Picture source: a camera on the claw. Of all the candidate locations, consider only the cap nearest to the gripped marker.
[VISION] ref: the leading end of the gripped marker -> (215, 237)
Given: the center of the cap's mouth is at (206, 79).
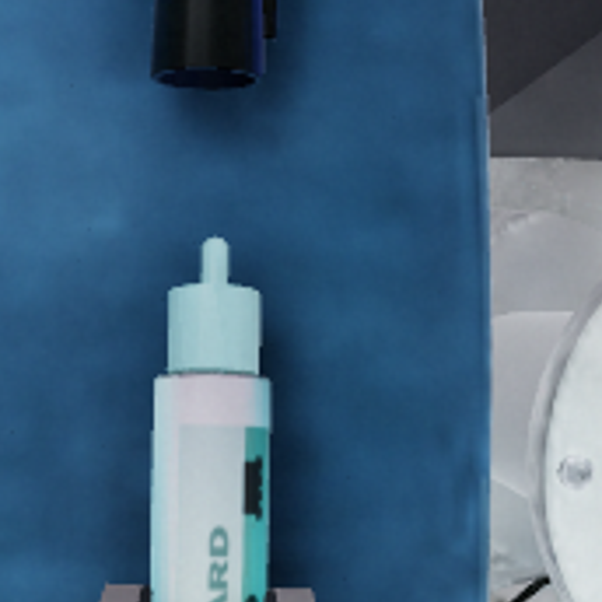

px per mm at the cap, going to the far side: 1.4
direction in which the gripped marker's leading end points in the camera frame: [0.02, -1.00, 0.06]
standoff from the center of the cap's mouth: 22.8 mm
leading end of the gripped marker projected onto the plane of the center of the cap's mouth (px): (219, 77)
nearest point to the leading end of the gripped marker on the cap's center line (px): (203, 237)

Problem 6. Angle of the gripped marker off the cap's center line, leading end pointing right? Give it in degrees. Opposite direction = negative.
0

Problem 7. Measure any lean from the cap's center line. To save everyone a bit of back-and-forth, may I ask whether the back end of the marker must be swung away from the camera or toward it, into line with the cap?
Away

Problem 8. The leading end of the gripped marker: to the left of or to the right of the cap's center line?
right

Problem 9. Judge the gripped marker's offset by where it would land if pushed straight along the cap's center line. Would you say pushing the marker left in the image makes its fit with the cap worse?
No

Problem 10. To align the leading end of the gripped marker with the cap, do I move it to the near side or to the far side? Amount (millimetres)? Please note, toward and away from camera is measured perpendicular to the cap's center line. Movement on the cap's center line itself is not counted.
Unclear from this view: probably between 4.0 mm to the near side and 7.0 mm to the far side. A closer look or another angle would help.
